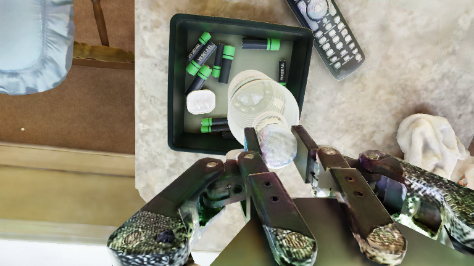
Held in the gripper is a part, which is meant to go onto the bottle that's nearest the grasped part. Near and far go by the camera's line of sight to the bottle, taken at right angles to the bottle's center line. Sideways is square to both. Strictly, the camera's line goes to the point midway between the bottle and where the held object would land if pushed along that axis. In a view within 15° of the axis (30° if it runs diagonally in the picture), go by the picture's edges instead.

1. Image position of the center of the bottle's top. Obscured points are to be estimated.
(272, 134)
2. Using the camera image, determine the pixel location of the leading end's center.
(273, 143)
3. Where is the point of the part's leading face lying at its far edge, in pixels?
(282, 160)
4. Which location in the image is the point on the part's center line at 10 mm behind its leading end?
(276, 149)
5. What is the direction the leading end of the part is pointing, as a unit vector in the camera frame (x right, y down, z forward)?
[-0.06, -0.33, 0.94]
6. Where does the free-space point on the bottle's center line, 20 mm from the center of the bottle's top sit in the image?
(278, 144)
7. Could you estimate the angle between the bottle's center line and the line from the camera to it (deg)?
21°
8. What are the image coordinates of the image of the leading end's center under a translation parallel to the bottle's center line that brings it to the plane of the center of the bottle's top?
(268, 133)
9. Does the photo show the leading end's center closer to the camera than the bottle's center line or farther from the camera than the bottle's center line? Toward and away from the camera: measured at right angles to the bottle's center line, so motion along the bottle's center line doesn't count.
Closer
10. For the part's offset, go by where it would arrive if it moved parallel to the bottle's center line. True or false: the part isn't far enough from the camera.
True
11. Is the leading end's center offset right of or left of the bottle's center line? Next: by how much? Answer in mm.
Left, 2 mm
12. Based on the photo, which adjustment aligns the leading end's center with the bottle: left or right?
Right
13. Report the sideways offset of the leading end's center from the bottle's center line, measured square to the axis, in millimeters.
3 mm
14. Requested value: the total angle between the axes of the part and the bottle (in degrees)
1°
